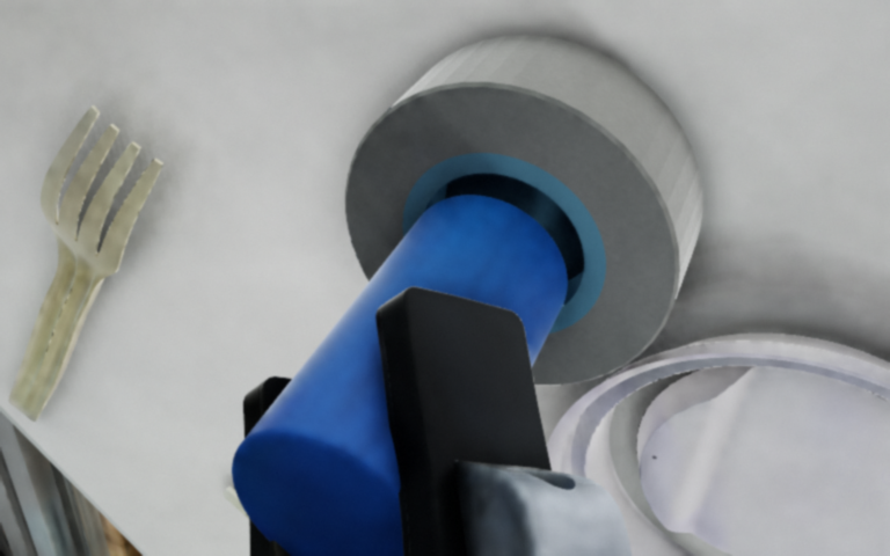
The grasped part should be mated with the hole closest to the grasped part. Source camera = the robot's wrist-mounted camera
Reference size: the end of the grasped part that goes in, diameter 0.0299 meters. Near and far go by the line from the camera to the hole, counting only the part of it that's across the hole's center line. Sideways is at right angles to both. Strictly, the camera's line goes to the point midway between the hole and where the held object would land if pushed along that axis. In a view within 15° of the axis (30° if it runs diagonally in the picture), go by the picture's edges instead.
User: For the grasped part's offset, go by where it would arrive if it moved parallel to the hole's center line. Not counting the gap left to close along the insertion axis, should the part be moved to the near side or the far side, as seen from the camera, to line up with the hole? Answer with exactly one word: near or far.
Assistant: near
